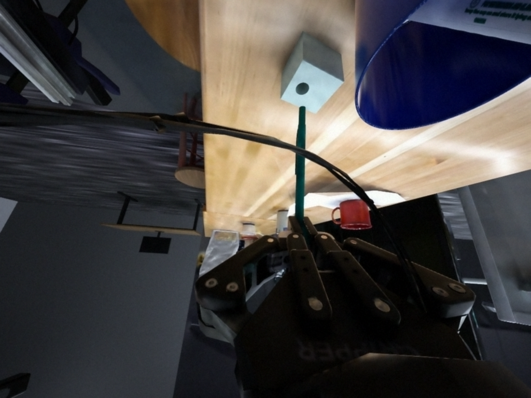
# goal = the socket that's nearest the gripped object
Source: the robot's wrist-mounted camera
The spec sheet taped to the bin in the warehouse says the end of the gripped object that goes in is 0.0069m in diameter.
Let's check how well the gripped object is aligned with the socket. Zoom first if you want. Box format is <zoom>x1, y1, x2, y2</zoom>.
<zoom>260, 50, 360, 150</zoom>
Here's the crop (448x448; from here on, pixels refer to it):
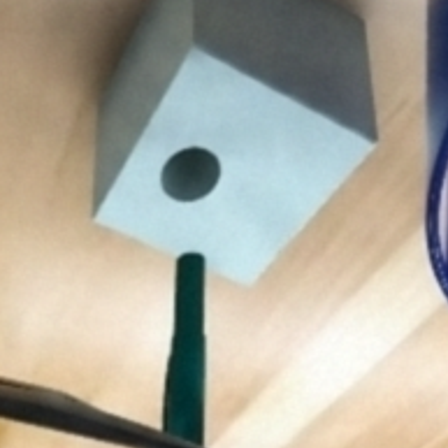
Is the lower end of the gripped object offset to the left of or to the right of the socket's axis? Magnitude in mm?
0 mm
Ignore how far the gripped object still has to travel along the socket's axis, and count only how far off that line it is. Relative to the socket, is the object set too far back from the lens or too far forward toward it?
Too far back from the lens, 2 mm.
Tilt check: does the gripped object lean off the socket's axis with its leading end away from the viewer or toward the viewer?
Toward
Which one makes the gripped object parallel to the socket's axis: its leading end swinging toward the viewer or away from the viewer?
Away
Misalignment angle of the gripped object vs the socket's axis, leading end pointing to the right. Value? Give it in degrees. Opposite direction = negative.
2
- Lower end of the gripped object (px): [190, 257]
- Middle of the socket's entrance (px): [190, 175]
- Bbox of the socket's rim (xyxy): [160, 147, 220, 202]
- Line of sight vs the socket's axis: 39°
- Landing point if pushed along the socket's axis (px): [190, 183]
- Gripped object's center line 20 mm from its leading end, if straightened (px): [191, 337]
